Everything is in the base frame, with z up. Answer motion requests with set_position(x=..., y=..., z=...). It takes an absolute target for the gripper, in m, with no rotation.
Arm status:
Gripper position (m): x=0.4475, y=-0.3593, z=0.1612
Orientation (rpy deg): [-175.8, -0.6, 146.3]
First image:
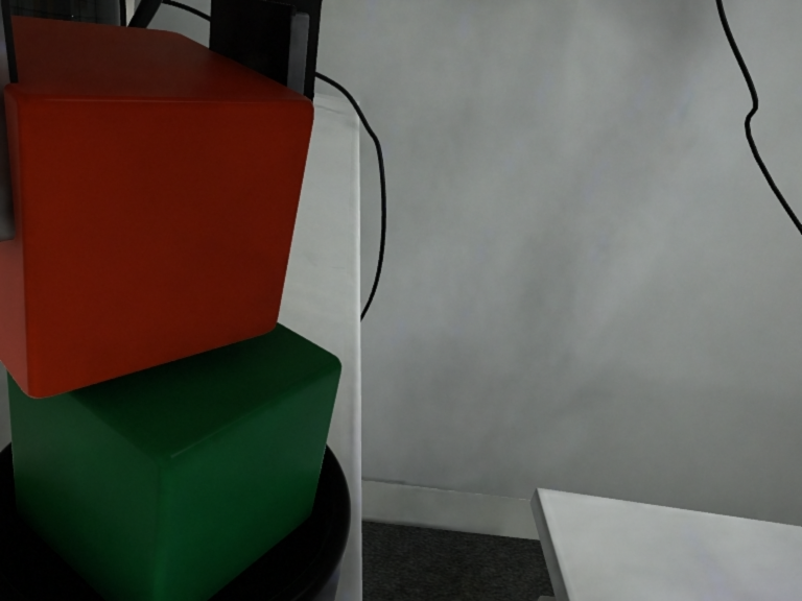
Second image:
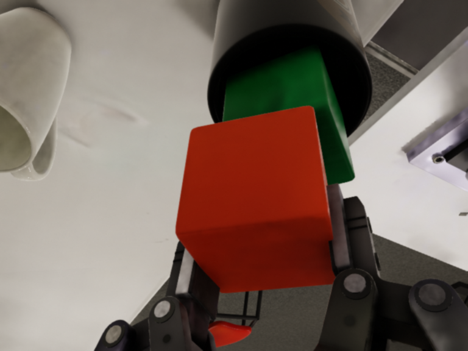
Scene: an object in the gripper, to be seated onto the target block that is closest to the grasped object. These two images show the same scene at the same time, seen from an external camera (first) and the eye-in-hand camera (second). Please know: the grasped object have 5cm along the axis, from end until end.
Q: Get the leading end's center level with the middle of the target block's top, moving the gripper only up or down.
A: set_position(x=0.4475, y=-0.3593, z=0.1544)
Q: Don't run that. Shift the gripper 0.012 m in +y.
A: set_position(x=0.4475, y=-0.3473, z=0.1612)
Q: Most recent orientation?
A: [-175.8, -0.6, 146.3]
